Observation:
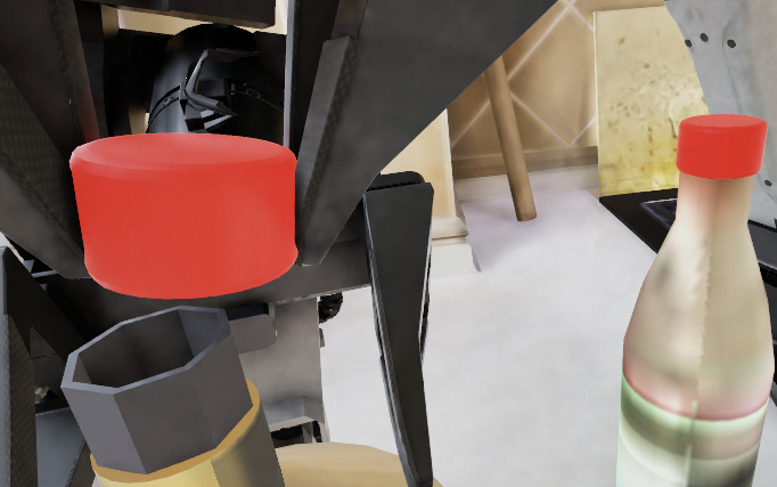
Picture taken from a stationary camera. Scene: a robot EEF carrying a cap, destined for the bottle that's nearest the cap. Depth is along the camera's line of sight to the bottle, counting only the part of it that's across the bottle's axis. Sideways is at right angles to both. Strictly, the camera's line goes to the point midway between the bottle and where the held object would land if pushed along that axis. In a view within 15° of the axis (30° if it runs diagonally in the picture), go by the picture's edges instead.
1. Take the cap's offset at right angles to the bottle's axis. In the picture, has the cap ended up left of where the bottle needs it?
No
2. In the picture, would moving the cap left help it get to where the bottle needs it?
Yes
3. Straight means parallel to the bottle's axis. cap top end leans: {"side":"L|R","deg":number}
{"side":"R","deg":10}
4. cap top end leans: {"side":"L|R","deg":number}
{"side":"R","deg":10}
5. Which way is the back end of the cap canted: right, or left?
It's canted right.
